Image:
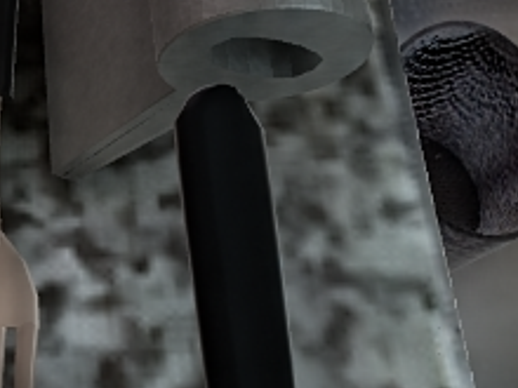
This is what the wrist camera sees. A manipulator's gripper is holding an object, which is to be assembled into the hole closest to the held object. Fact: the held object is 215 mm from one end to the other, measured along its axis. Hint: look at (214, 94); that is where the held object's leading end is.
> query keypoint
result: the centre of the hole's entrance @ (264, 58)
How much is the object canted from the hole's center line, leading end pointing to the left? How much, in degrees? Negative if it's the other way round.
-0.1
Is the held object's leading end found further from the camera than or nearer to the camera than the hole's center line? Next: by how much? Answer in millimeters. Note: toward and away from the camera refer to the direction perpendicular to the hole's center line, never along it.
Nearer, 3 mm
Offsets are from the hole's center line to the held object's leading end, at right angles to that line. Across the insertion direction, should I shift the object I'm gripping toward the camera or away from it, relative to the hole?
I should shift it away from the camera.
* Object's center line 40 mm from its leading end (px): (244, 327)
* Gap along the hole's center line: 7 mm
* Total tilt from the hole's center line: 0.1°
